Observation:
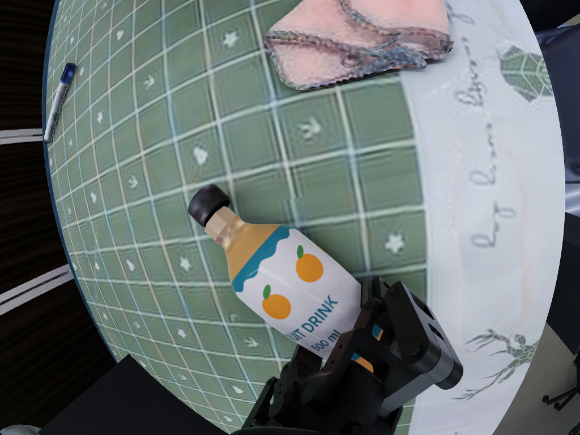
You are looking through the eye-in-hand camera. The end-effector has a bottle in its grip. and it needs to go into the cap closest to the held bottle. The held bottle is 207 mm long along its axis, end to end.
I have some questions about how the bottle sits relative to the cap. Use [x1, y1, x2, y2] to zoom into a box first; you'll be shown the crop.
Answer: [200, 180, 320, 300]
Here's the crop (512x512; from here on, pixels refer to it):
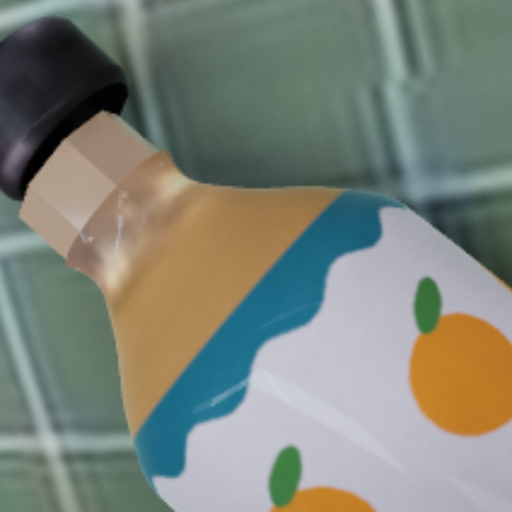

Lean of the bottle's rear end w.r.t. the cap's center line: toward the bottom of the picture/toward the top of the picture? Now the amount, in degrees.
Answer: 1° up

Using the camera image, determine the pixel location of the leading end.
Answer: (68, 164)

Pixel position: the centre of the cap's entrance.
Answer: (74, 140)

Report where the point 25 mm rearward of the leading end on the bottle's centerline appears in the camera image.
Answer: (176, 261)

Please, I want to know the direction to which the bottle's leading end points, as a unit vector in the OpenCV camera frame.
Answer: [-0.77, -0.64, 0.05]

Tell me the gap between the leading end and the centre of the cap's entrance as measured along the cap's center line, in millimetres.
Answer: 2

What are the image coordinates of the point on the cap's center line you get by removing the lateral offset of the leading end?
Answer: (82, 148)

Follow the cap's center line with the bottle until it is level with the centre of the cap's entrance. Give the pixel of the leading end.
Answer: (59, 156)
